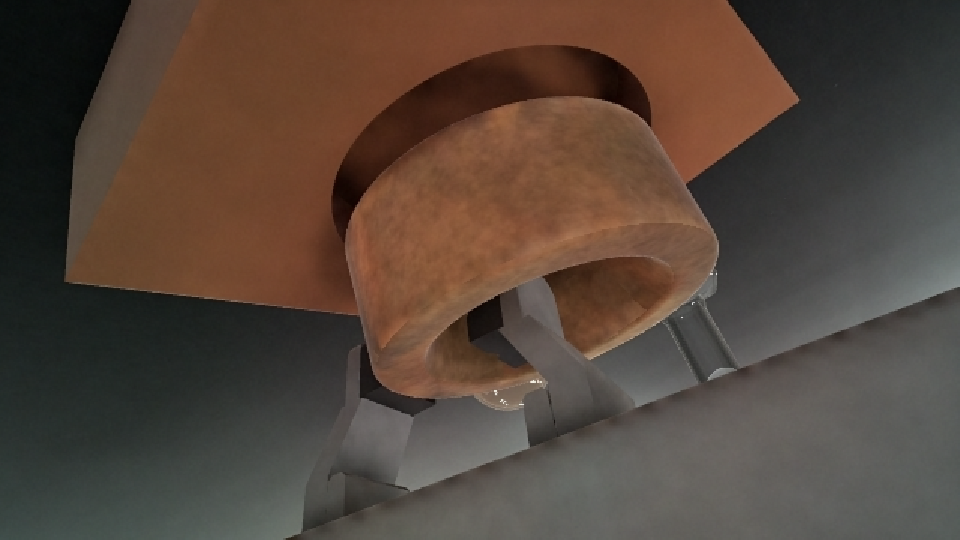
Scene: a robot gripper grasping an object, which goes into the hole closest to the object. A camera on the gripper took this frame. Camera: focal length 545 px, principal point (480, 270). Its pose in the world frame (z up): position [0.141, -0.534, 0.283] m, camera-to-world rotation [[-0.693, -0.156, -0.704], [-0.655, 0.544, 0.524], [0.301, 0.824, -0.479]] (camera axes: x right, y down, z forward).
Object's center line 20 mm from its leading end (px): (532, 286)
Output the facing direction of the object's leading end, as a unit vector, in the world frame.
[0.03, -0.02, -1.00]
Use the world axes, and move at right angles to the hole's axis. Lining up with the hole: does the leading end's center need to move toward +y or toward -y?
-y
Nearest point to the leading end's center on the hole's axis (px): (505, 205)
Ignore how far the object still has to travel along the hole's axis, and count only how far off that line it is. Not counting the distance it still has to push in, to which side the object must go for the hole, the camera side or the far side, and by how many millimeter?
To the camera side, 4 mm.
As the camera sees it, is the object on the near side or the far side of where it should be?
the far side
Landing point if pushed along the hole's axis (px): (497, 199)
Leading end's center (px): (504, 216)
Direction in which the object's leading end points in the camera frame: [-0.30, -0.84, 0.45]
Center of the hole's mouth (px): (497, 188)
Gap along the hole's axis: 6 mm
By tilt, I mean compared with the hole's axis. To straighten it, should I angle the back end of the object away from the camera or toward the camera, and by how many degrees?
Toward the camera, 2 degrees
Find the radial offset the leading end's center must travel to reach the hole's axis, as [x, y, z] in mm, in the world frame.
[3.0, -3.3, 0.0]
